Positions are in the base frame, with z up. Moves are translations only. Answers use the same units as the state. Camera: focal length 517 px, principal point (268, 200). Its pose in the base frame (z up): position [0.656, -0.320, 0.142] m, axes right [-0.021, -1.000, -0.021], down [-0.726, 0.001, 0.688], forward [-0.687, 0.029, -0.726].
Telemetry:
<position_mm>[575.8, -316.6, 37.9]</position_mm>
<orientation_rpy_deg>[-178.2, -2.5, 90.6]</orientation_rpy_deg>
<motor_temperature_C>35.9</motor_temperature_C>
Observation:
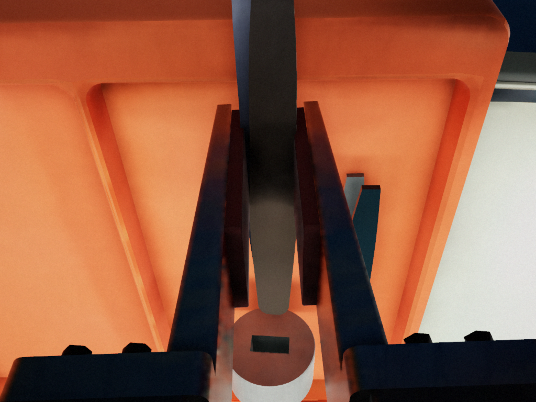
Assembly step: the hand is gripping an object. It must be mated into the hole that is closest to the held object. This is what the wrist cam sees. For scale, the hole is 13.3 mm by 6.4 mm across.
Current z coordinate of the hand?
37.9

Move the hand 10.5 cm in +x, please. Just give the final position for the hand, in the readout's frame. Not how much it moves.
[680.8, -316.6, 37.9]

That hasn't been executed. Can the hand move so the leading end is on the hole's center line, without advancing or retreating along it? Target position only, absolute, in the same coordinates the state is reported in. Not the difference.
[575.8, -315.0, 39.5]
